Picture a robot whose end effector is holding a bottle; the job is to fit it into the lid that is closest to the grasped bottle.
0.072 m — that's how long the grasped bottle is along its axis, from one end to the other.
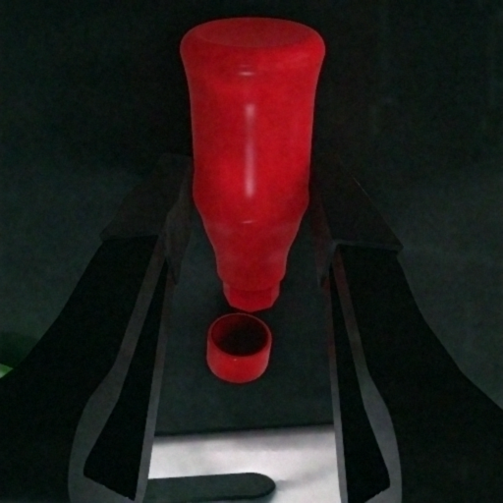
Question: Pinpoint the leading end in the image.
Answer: (251, 293)
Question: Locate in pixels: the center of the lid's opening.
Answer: (240, 334)
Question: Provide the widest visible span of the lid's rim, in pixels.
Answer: 54 px
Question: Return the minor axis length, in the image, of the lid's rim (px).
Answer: 39 px
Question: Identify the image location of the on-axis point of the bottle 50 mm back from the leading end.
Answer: (252, 129)
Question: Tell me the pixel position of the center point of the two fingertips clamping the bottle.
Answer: (251, 165)
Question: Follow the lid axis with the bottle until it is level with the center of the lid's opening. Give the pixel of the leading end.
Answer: (245, 344)
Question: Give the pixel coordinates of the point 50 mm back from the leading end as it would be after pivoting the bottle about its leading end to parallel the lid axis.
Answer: (270, 131)
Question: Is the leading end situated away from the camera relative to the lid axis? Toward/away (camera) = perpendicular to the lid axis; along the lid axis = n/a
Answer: no
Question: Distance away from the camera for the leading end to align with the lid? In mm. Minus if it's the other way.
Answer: 4
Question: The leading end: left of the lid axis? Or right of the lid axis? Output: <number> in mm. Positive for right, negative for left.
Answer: 2
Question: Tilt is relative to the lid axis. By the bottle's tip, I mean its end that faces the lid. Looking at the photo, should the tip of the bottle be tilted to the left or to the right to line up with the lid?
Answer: To the left.
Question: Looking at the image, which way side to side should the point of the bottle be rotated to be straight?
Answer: Left
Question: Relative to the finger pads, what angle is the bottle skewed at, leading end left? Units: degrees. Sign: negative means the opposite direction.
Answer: 1
